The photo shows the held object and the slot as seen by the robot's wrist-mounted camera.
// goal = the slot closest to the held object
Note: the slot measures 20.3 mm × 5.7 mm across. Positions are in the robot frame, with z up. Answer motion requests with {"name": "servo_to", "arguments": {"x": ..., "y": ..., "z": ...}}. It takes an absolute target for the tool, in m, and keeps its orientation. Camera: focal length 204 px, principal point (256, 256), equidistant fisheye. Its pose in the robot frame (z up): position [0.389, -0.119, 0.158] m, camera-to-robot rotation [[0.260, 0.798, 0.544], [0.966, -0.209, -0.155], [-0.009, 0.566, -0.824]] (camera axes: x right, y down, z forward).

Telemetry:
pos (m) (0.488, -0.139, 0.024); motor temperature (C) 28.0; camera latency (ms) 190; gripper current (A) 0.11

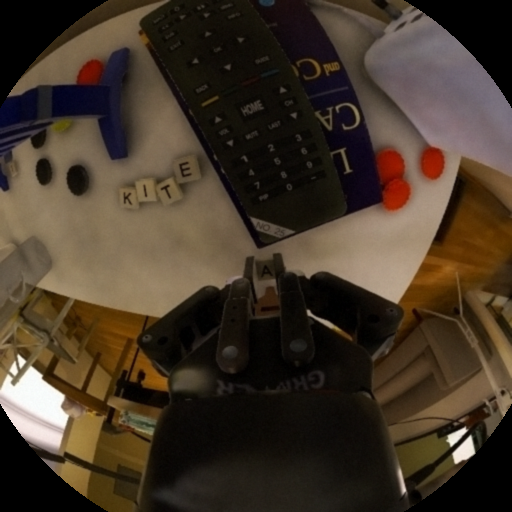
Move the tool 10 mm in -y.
{"name": "servo_to", "arguments": {"x": 0.488, "y": -0.149, "z": 0.024}}
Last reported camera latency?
190 ms
